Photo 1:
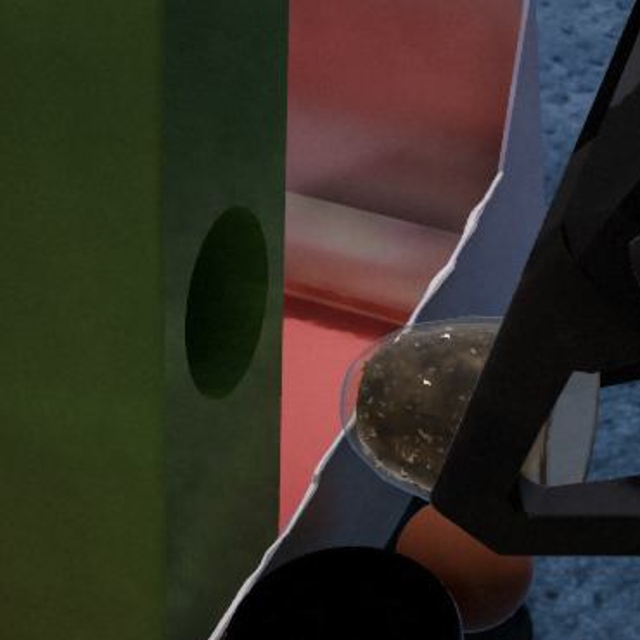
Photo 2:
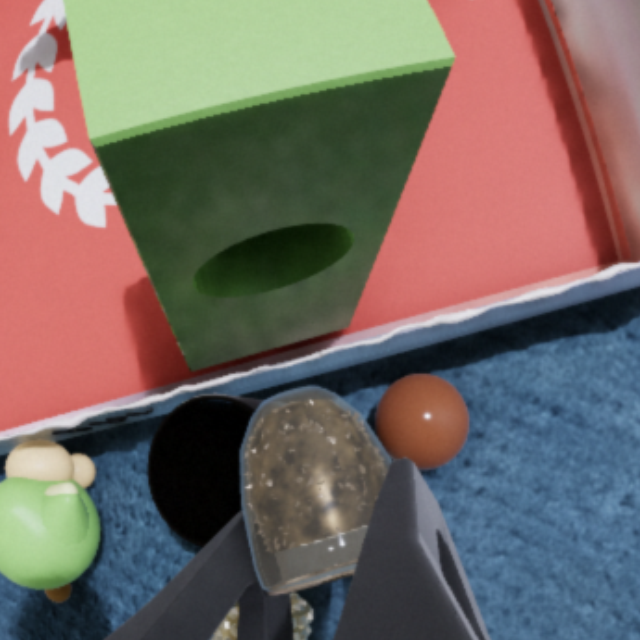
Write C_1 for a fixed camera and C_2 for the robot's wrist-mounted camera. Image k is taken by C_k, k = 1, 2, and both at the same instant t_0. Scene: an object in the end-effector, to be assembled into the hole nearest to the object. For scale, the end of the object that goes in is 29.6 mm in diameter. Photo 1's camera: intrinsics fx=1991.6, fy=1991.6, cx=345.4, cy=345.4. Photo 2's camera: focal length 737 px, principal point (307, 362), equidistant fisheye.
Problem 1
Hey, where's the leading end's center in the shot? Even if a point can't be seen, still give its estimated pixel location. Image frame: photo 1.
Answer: (353, 396)

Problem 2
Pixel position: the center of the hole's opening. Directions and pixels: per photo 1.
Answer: (228, 303)

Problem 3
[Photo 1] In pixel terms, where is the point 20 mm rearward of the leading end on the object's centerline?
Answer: (478, 414)

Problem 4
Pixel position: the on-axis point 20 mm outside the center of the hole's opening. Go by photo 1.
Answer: (347, 321)

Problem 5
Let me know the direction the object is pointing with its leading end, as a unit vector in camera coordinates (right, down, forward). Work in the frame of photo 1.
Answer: [-0.93, -0.13, 0.35]

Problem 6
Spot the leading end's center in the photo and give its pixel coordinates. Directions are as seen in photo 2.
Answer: (289, 396)

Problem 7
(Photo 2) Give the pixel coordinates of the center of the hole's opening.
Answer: (274, 263)

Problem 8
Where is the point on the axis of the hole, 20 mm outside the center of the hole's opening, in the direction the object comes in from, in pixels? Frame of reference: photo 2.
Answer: (306, 365)

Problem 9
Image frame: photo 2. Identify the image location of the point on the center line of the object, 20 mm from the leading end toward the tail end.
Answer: (320, 497)

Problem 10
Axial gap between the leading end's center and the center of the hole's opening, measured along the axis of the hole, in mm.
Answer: 22.7 mm

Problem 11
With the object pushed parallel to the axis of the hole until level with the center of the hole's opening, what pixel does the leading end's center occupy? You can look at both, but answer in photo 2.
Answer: (256, 286)

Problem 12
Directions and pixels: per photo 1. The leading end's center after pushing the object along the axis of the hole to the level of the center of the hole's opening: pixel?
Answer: (218, 374)

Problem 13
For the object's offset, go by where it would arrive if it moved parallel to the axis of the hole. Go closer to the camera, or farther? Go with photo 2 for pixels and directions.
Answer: Closer.

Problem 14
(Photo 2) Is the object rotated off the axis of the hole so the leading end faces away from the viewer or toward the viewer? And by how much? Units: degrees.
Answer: 1 deg away

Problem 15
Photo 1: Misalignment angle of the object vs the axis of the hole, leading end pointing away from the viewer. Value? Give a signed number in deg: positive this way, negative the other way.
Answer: 1
